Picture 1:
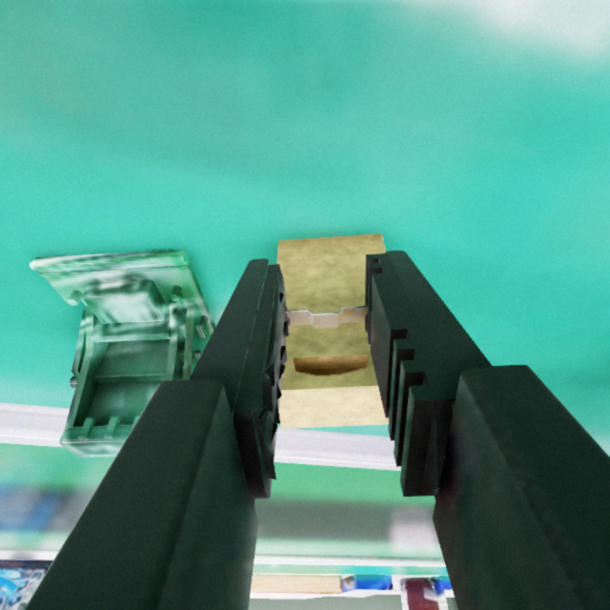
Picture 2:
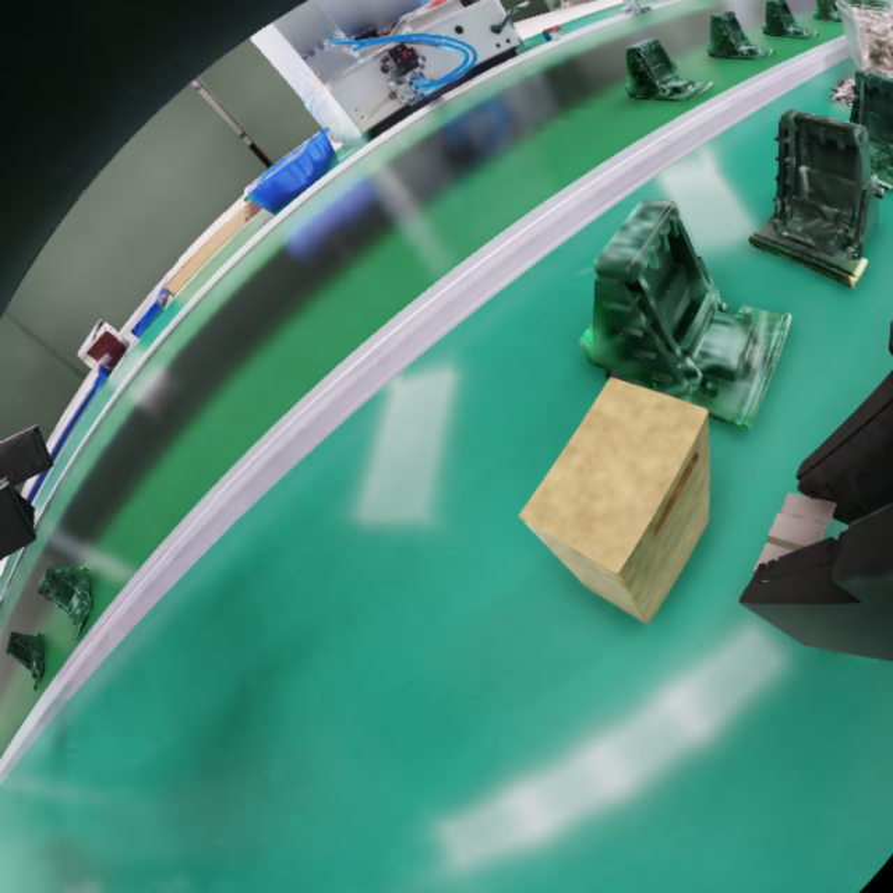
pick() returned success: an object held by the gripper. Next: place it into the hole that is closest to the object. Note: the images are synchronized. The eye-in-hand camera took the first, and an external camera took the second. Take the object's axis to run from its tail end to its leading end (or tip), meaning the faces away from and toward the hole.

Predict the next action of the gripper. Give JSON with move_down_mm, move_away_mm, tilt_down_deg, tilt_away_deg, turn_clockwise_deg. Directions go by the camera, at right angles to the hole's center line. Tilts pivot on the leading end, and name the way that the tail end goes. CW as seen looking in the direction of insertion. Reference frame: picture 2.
{"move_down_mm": 0.5, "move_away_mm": 1.6, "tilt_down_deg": 8, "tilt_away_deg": 22, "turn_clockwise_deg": 0}
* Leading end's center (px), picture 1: (329, 320)
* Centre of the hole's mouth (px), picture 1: (331, 365)
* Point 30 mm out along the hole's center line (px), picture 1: (326, 284)
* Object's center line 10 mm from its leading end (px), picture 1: (329, 306)
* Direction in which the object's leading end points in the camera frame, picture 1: [0.06, 0.30, 0.95]
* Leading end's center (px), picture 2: (772, 531)
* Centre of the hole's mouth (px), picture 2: (677, 490)
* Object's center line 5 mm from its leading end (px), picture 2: (795, 538)
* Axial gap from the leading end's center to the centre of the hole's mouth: 20.9 mm
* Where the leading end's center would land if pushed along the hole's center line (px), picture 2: (677, 487)
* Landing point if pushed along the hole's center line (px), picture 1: (331, 371)

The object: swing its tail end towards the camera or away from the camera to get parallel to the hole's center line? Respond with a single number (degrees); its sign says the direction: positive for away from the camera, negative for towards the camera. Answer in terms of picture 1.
23
